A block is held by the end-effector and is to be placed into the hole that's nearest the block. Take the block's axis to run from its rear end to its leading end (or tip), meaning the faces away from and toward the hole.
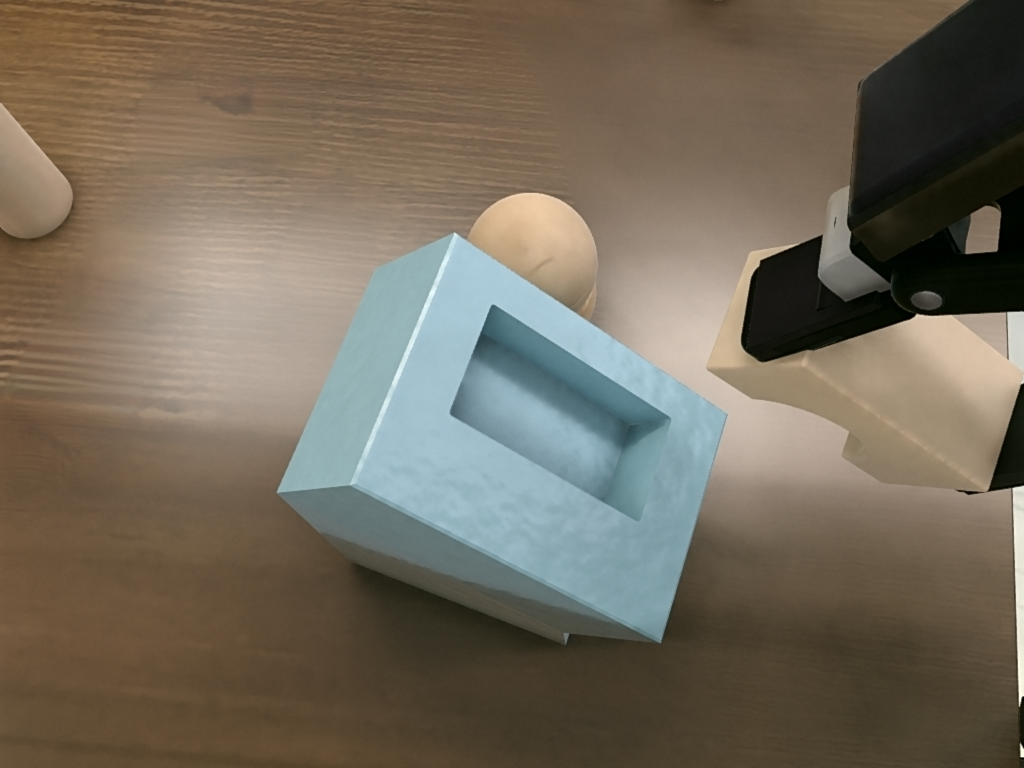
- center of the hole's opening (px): (568,416)
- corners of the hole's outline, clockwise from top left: (491,302), (672,418), (639,522), (448,414)
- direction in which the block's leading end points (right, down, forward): [-0.50, 0.01, 0.86]
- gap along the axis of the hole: 49.8 mm
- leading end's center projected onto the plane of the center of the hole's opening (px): (671,396)
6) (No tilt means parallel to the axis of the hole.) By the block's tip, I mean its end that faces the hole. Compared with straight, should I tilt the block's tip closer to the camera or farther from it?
Closer to the camera.
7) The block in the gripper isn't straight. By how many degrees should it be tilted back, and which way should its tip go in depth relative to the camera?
4°, tip toward the camera
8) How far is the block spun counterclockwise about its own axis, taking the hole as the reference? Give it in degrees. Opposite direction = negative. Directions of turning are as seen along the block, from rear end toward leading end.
1
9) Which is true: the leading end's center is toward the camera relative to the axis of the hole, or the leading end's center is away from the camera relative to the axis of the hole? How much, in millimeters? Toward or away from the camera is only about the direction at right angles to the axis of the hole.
35.2 mm away
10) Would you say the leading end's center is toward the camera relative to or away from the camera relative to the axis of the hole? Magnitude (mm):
35.2 mm away
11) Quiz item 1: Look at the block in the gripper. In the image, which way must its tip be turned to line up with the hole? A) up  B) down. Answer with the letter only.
B
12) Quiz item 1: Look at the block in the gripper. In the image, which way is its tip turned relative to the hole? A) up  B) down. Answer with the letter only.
A
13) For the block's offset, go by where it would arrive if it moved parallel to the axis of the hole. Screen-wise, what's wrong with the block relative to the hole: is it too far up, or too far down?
It's too far up on the screen.
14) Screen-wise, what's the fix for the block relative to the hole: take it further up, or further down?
Take it further down on the screen.
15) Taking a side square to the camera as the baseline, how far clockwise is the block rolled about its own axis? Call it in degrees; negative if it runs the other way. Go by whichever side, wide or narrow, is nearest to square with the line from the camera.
28
